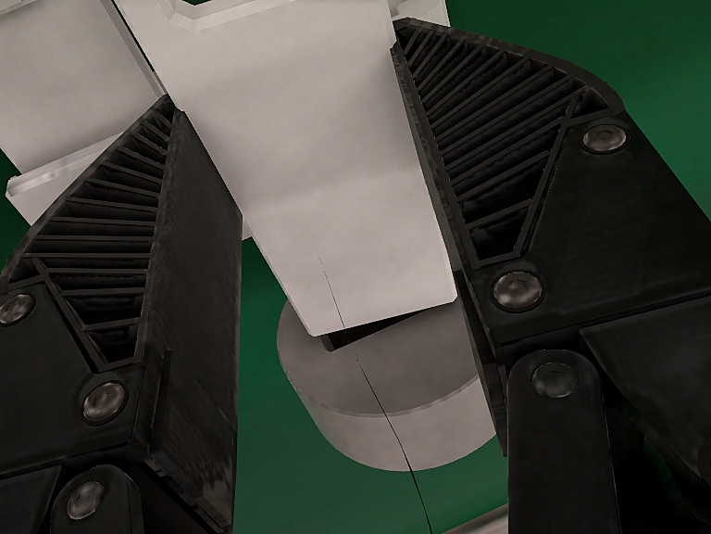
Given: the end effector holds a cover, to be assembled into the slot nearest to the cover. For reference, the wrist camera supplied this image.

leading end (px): (381, 306)
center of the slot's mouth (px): (391, 308)
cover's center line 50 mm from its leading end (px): (322, 161)
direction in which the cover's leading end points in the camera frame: [0.25, 0.60, 0.76]
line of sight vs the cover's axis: 36 degrees
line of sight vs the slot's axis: 43 degrees
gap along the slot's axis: 3 mm
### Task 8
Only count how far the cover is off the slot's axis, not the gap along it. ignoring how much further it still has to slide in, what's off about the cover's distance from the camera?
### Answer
it's too close
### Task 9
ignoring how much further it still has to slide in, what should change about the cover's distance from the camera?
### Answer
make it farther
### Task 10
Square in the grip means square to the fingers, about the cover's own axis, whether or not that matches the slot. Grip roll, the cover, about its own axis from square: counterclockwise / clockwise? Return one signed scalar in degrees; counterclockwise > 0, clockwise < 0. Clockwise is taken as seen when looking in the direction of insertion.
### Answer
-1
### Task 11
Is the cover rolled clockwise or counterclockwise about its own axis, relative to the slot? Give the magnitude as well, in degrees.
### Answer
clockwise, 12 degrees
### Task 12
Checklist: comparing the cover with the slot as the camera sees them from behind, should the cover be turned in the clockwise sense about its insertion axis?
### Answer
No
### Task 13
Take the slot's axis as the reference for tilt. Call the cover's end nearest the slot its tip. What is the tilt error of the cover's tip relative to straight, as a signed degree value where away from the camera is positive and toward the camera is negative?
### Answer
+7°
